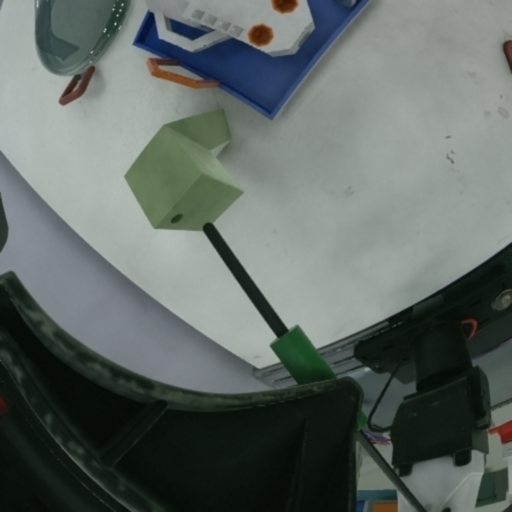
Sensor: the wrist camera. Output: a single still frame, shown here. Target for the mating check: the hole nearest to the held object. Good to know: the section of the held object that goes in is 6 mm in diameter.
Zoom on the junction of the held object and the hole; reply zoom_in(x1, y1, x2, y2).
zoom_in(140, 170, 240, 270)
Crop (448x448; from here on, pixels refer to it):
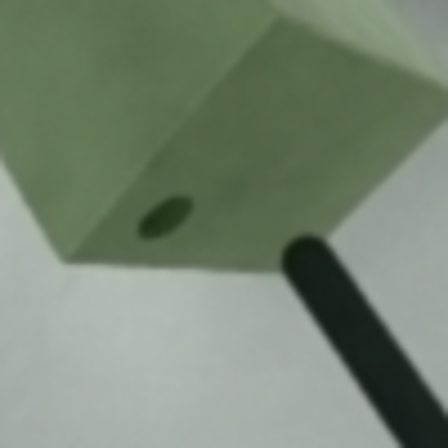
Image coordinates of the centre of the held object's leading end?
(294, 241)
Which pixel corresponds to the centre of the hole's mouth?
(165, 218)
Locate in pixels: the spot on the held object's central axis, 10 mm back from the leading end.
(343, 313)
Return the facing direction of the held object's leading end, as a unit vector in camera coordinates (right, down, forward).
[-0.58, -0.79, 0.23]
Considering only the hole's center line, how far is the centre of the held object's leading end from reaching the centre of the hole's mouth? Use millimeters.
9.2 mm
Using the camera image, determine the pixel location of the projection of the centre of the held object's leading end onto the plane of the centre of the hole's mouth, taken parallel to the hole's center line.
(249, 179)
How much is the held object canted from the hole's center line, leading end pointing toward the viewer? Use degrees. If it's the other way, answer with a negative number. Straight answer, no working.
-3
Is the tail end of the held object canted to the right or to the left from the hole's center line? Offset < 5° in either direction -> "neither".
neither
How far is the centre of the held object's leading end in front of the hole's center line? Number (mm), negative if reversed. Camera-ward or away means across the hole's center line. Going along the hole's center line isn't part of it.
-4.1
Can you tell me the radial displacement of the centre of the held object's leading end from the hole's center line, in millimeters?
10.6
